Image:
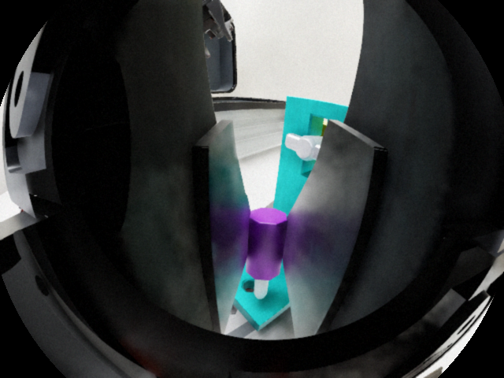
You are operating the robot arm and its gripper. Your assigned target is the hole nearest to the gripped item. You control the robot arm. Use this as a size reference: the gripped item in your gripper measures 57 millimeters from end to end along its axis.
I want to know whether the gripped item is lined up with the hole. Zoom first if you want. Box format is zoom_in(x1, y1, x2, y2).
zoom_in(220, 260, 320, 360)
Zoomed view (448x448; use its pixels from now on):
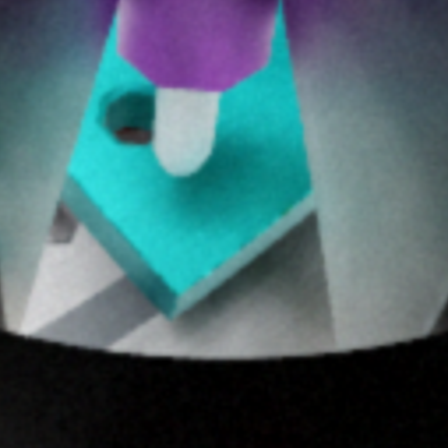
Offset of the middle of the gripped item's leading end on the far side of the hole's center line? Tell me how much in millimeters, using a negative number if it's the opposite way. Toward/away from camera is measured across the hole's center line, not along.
-9
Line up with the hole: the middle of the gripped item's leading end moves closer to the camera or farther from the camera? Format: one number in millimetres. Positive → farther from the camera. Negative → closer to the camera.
9
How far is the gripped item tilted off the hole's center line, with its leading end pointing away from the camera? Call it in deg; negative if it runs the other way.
-13
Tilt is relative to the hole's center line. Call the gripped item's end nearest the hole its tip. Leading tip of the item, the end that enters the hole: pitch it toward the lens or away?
Away
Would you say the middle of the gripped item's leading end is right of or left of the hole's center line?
right
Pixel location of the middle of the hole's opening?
[136, 114]
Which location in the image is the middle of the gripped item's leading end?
[180, 163]
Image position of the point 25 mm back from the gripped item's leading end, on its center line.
[194, 33]
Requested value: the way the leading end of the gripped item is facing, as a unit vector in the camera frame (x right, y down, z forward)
[-0.04, 0.96, 0.28]
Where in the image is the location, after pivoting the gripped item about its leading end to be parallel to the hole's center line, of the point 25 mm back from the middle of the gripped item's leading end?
[200, 69]
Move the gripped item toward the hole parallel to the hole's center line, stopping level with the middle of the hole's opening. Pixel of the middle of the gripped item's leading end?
[178, 171]
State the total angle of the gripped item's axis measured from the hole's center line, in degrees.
13°
